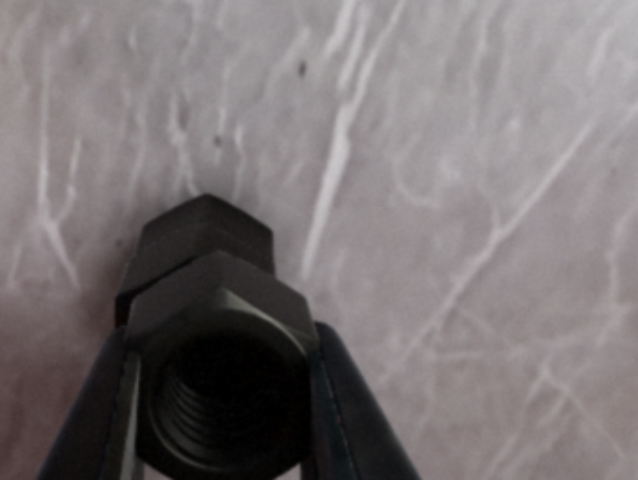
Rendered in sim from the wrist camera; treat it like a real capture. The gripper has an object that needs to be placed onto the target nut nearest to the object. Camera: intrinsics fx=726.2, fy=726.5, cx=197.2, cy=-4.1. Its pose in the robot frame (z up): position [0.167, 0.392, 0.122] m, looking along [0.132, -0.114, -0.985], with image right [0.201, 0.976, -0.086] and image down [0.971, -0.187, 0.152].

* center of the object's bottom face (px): [220, 342]
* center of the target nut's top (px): [195, 347]
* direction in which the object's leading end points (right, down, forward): [0.01, -0.06, 1.00]
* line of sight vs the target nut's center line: 35°
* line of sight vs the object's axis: 29°
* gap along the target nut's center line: 4 mm
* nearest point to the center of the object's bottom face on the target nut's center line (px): [192, 366]
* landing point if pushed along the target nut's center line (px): [221, 324]
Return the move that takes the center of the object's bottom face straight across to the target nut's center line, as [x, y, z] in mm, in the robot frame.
[2.9, -4.5, 0.0]
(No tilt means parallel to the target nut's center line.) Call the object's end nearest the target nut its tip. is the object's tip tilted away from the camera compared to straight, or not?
yes
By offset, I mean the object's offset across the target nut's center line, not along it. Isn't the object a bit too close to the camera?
Yes
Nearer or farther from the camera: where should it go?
farther
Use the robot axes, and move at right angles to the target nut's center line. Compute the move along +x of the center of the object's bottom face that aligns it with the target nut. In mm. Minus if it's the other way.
3
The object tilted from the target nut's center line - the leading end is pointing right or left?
left
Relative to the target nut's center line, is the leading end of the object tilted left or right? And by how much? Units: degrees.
left, 4°
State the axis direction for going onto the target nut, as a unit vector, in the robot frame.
[0.00, 0.00, -1.00]
